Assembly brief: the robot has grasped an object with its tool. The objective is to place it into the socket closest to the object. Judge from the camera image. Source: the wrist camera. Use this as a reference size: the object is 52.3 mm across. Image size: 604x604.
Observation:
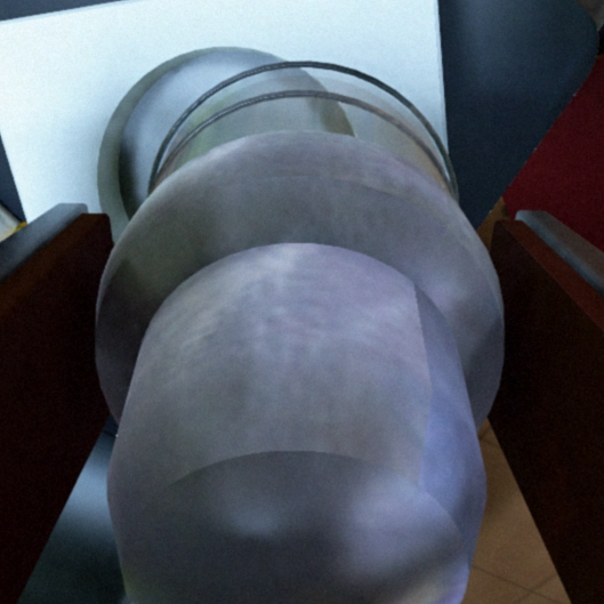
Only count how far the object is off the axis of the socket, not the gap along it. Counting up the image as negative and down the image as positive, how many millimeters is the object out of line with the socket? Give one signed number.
+2.6 mm
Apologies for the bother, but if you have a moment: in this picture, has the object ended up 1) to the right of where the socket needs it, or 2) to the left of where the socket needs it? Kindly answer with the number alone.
1
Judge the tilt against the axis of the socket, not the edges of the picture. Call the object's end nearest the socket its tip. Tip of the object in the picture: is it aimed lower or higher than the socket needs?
higher
